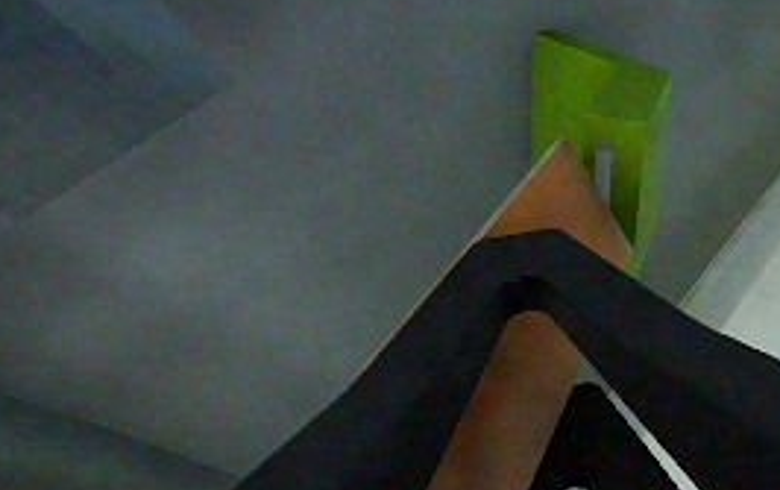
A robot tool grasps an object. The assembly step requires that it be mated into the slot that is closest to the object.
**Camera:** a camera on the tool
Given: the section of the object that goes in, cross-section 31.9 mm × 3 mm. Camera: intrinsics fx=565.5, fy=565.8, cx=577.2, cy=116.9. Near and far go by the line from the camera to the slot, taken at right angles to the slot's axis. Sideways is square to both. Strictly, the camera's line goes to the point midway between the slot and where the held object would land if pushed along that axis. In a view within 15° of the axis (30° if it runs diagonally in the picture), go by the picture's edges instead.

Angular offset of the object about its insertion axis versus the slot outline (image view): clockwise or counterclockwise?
counterclockwise
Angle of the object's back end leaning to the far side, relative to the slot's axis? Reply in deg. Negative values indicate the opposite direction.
0
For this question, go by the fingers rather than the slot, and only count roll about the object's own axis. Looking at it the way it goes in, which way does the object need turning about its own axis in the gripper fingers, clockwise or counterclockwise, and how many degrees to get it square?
27° clockwise
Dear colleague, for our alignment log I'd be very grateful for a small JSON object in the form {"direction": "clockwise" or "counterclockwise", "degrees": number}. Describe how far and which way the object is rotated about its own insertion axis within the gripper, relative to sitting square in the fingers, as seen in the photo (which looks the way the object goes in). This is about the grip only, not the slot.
{"direction": "counterclockwise", "degrees": 27}
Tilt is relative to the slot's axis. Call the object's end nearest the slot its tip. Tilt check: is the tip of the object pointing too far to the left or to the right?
right
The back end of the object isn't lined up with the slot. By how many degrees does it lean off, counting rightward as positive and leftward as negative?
-2°
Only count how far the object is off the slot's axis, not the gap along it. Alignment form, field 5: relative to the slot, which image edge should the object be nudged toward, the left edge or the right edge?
Right edge
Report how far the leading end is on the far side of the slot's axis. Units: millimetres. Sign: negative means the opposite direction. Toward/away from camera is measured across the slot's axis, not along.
-4.5
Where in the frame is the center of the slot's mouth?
(600, 209)
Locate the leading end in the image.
(595, 195)
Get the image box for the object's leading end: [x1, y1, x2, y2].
[556, 136, 633, 252]
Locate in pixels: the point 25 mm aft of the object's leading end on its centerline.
(555, 261)
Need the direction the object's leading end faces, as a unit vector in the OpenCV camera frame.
[0.34, -0.39, 0.85]
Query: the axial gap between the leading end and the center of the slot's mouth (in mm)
2.1 mm
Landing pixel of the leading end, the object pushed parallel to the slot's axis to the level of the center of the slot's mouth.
(598, 191)
